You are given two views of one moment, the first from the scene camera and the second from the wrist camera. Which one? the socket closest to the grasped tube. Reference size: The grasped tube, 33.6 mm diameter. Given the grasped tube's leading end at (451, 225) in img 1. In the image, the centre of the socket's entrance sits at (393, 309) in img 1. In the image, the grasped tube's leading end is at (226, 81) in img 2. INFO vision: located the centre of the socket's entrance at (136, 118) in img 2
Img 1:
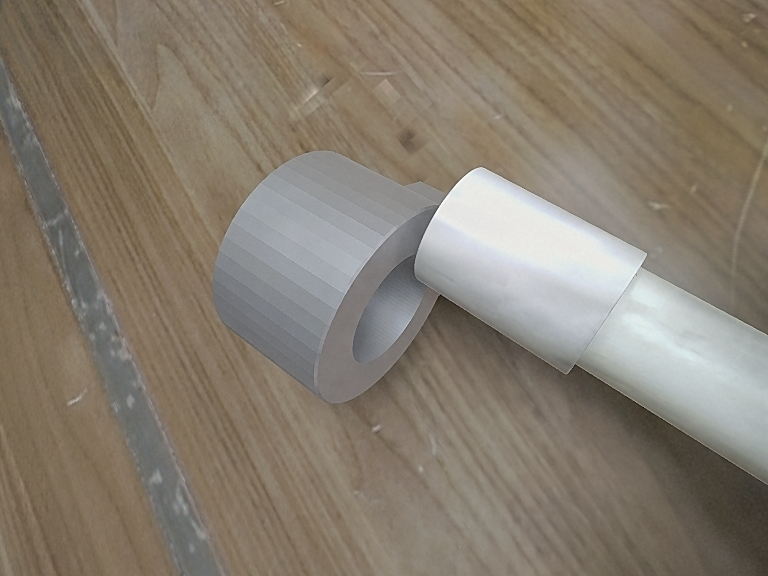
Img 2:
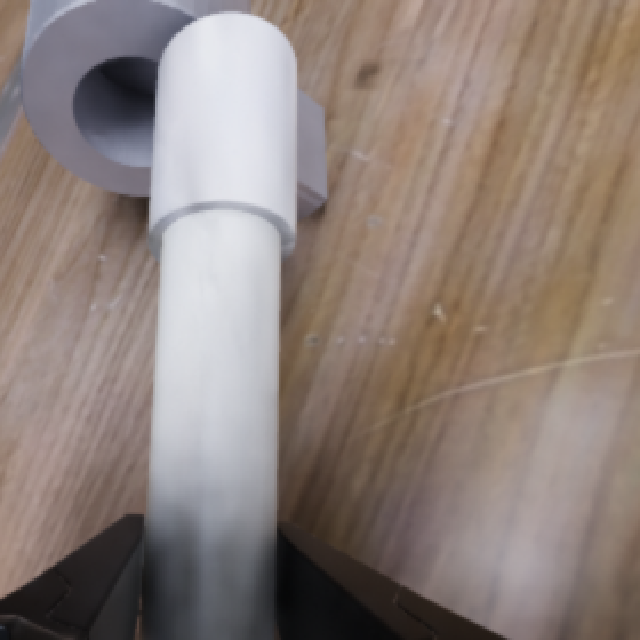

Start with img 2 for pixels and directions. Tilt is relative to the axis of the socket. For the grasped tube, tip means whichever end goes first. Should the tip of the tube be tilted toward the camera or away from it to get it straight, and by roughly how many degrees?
Away from the camera, 4°

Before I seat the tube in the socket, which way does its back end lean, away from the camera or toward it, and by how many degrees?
Away from the camera, by 4 degrees.

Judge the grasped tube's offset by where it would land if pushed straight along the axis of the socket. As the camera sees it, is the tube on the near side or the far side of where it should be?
the near side

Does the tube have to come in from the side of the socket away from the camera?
No

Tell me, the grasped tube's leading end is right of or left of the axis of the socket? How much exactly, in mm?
right, 22.8 mm

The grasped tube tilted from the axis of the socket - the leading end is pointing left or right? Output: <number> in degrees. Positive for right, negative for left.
0
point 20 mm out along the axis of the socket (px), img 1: (453, 347)
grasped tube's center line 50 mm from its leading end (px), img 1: (629, 329)
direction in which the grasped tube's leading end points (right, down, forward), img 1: [-0.78, -0.52, 0.33]
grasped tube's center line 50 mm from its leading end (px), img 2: (219, 271)
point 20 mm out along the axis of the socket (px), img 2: (132, 179)
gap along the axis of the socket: 3.8 mm
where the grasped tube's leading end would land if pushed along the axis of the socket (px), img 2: (226, 68)
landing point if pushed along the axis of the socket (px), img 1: (439, 219)
